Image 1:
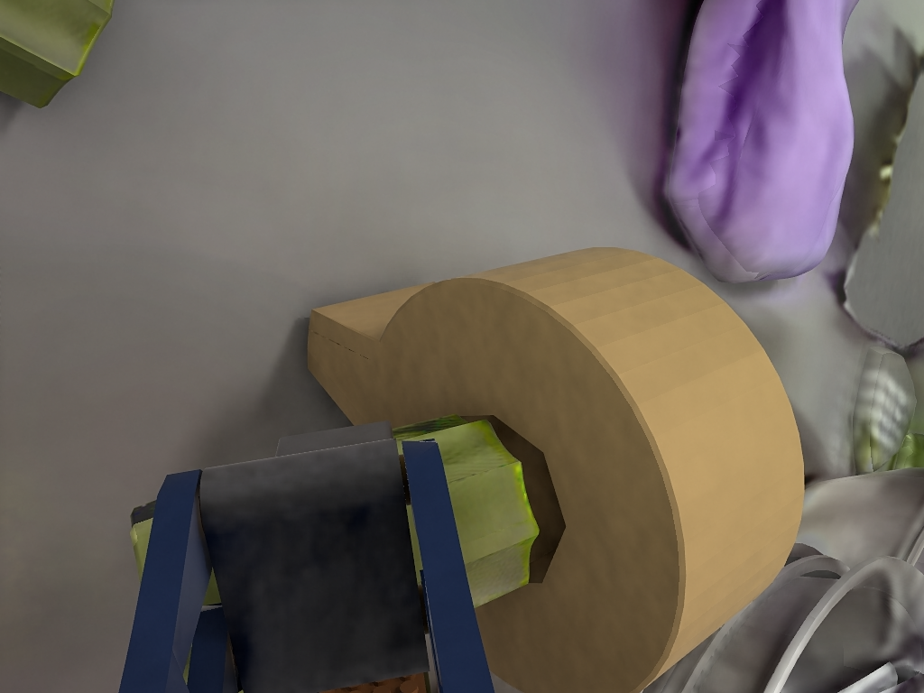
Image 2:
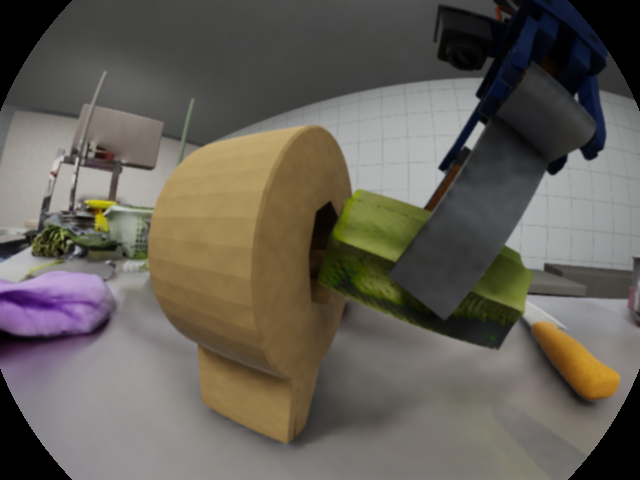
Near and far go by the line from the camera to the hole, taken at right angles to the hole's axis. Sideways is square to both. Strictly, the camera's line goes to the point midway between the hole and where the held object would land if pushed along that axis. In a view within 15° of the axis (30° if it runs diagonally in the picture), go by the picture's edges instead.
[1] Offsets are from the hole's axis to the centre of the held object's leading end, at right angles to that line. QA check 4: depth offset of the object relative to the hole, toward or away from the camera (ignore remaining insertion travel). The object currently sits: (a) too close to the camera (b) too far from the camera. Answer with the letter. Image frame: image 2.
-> a
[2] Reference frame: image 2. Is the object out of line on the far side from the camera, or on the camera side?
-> On the camera side, 6 mm.
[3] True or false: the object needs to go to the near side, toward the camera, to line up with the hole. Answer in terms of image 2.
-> False
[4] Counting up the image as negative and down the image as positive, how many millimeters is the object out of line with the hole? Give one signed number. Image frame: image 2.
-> -7 mm
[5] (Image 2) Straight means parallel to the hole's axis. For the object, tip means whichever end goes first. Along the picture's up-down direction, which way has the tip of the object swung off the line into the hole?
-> Upward
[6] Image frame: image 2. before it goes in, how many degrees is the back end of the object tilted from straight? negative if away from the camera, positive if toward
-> -6°
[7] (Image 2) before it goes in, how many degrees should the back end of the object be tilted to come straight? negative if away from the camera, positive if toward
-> +6°
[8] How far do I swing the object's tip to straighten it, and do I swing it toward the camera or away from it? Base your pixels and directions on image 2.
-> 6°, away from the camera
